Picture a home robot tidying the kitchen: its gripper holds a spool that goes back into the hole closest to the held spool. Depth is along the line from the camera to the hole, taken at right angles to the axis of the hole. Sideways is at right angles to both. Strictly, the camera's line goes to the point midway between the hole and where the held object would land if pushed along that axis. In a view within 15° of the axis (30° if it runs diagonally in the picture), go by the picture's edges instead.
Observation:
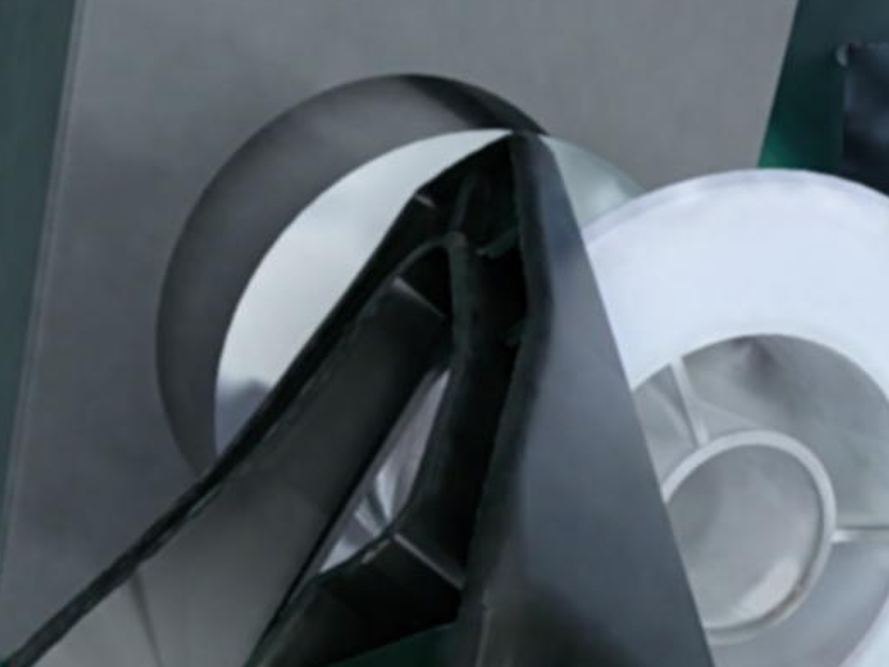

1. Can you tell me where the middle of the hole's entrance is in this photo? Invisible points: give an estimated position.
(396,325)
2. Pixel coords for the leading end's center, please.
(477,398)
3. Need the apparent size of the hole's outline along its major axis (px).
498
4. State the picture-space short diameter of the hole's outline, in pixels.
427
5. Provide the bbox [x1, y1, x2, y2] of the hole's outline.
[156, 75, 603, 556]
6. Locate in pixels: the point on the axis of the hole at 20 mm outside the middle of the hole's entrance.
(473,364)
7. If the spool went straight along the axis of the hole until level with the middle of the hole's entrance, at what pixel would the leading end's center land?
(384,348)
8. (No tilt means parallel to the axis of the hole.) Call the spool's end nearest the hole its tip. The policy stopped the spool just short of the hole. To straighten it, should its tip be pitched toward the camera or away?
Its tip should be pitched toward the camera.
